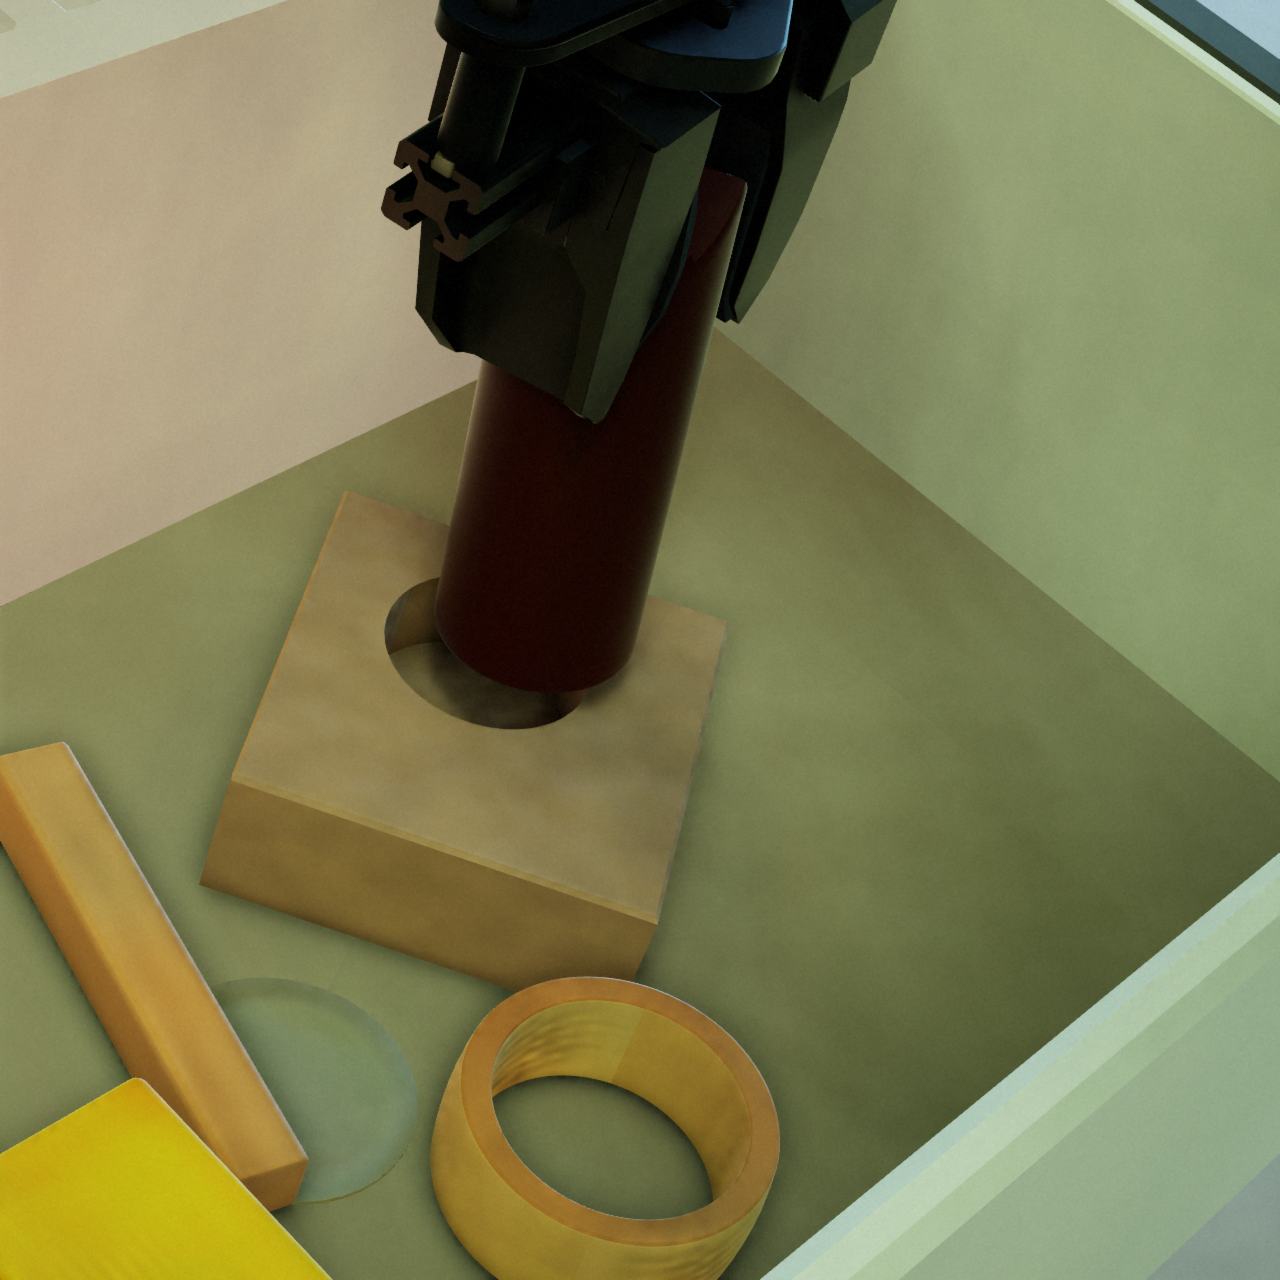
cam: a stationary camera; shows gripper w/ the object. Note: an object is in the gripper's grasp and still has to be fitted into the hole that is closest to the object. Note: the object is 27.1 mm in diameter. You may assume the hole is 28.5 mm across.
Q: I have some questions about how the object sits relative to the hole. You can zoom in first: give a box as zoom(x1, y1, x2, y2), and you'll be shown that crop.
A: zoom(230, 380, 780, 930)
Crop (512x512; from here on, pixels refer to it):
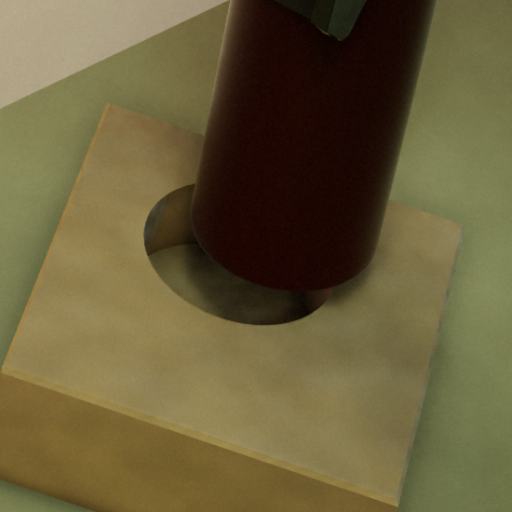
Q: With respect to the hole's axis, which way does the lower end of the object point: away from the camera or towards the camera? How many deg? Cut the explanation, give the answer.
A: Towards, 2°
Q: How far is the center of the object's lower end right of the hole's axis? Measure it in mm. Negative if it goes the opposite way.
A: 4.6
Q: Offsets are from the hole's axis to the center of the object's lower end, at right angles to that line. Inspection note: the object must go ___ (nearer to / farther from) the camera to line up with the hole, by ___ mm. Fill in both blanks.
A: Nearer to, 1.5 mm
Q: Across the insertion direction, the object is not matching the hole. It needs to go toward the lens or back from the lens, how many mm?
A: Toward the lens, 1.5 mm.
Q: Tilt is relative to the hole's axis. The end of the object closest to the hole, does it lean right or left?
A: It leans right.
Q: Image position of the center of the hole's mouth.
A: (240, 251)
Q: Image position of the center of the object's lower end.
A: (283, 229)
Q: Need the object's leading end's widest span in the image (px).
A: 190 px
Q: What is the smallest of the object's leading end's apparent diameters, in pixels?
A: 121 px
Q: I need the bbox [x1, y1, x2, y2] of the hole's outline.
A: [143, 181, 336, 324]
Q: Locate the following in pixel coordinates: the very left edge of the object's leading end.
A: (192, 204)
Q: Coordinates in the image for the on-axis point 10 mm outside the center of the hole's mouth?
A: (258, 202)
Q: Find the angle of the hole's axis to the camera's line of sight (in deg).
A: 47°
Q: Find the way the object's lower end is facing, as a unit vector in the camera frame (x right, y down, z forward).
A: [-0.18, 0.75, 0.64]
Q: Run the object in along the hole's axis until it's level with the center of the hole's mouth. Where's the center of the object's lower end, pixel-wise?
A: (273, 256)
